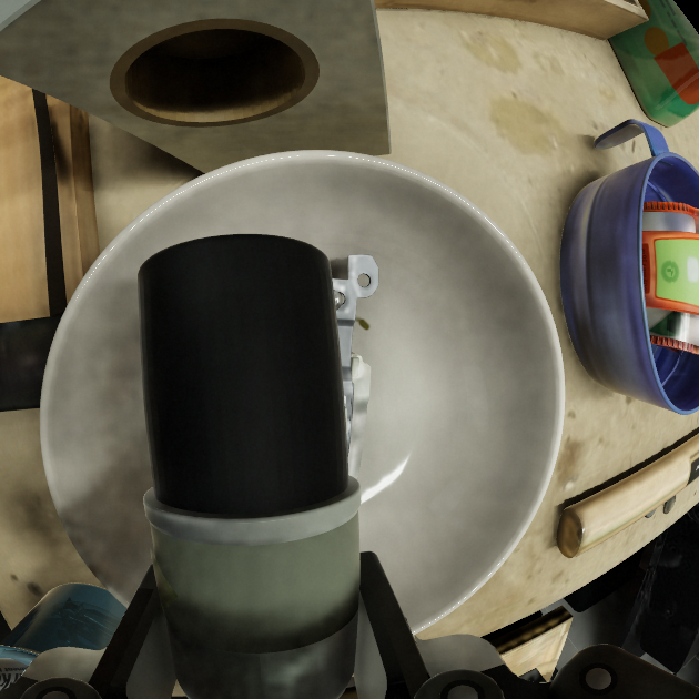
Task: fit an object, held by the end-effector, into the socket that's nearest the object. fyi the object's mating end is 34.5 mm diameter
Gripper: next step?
Tilt the object's back end 10 degrees away from the viewer, pivoting on its leading end. Then push it straight in.

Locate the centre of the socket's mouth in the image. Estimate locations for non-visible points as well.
(215, 83)

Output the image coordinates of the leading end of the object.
(232, 264)

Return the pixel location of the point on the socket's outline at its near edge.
(209, 28)

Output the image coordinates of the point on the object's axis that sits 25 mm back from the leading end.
(244, 405)

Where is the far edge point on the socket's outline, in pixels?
(219, 121)

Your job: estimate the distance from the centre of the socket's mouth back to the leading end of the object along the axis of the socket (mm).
37

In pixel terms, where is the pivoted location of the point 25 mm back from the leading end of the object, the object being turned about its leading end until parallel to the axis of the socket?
(244, 402)

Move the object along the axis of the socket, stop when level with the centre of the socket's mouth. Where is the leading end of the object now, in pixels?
(214, 83)
